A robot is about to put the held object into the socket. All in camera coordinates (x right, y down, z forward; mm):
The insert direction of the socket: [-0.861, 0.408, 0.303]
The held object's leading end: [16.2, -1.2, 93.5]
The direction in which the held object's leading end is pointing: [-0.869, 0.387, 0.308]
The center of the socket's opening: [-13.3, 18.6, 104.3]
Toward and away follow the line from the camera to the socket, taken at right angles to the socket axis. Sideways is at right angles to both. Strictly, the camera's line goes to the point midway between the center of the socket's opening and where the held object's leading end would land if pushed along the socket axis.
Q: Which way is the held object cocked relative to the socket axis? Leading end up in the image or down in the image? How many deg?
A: Up, 1°
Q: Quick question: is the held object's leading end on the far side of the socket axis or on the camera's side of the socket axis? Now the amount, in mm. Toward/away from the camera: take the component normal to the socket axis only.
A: Camera's side, 0.2 mm
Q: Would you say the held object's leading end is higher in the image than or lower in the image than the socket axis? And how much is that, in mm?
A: Higher, 5.3 mm
